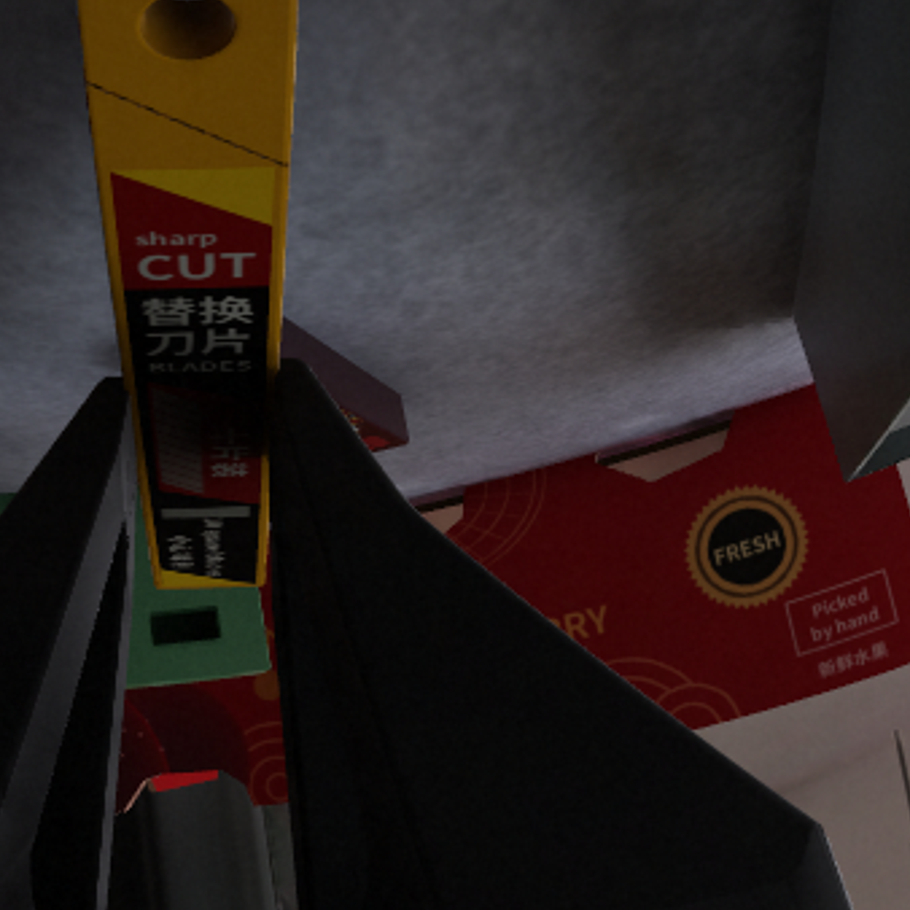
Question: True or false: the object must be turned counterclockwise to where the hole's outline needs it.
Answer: True
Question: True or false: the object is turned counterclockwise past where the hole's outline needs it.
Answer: False
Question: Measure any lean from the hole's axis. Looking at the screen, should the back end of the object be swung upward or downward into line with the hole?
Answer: downward
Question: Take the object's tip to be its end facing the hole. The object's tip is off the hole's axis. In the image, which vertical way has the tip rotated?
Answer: Down
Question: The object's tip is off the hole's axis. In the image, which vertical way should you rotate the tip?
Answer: Up
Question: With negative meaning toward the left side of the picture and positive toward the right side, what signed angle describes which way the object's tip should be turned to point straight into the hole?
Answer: -4°
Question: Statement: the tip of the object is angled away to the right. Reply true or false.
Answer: true
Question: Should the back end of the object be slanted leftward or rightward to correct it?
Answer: It should be slanted rightward.
